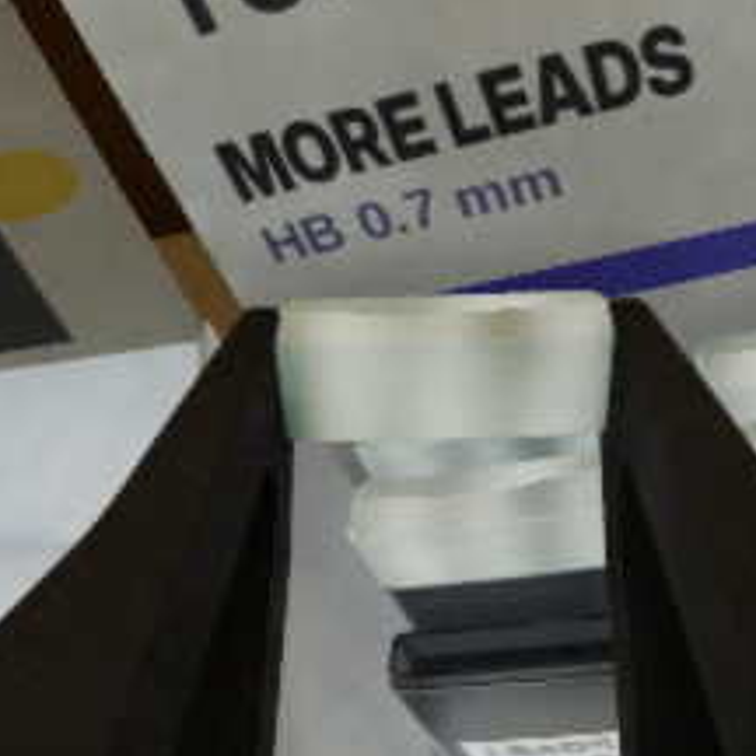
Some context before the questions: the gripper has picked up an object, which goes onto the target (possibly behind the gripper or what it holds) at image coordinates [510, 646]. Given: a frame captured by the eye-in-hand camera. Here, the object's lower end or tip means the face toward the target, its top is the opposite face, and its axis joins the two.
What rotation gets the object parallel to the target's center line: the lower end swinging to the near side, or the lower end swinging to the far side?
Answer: Far side
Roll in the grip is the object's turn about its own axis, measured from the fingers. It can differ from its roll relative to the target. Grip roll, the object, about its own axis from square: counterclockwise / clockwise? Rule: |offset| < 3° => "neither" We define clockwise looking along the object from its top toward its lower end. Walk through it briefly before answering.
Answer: Across its lower end, its midline runs from (287, 418) to (604, 409)
Square in the fingers, that would run from (287, 418) to (604, 409)
So it's rolled about 0°
Answer: neither
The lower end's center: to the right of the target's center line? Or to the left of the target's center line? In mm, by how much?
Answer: Right, 4.5 mm
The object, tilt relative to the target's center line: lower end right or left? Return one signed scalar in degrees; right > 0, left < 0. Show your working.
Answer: Lower end at (445, 415)
10 mm back along its center line: (443, 332)
If it were straight, that would be at (415, 348)
The difference has a component of 32.8 px right
At about 10.66 px/mm, that's 32.8 / 10.66 = 3.1 mm
Its top leans asin(3.1 / 10) = 18° that way, so its lower end points left
Answer: -18
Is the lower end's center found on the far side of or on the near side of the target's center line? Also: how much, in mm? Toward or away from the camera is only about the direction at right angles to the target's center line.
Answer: Far side, 8.3 mm
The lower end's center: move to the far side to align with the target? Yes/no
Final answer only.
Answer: No
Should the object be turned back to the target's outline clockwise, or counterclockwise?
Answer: clockwise
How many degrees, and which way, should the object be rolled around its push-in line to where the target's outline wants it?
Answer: 6° clockwise.
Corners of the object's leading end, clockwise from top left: (291, 394), (599, 385), (610, 435), (282, 444)
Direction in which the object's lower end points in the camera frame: [0.09, 0.86, 0.50]
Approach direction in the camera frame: [0.37, 0.72, 0.59]
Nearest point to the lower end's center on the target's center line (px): (431, 493)
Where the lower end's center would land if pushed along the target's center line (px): (520, 578)
